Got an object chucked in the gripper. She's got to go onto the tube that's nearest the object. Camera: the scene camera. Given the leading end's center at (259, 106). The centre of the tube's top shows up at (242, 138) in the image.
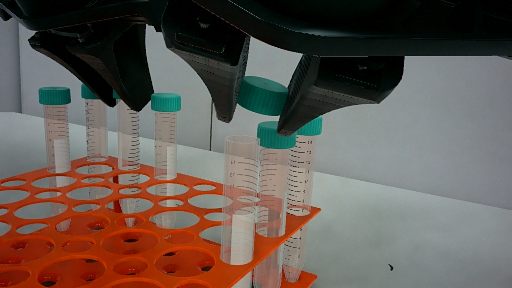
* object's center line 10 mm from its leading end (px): (265, 84)
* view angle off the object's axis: 74 deg
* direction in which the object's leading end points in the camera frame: [-0.26, 0.90, 0.36]
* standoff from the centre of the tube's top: 17.8 mm
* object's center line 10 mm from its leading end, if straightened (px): (260, 83)
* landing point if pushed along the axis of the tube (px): (257, 145)

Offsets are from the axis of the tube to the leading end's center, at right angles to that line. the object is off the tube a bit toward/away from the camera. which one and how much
toward, 11.9 mm

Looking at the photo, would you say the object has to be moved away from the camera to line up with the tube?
Yes

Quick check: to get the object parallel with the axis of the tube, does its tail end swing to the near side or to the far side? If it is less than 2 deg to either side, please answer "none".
far side

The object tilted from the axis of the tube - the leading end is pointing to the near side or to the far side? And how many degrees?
7 deg to the far side

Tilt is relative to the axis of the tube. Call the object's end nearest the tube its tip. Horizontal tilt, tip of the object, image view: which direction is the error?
Left

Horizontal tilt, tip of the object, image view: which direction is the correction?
Right
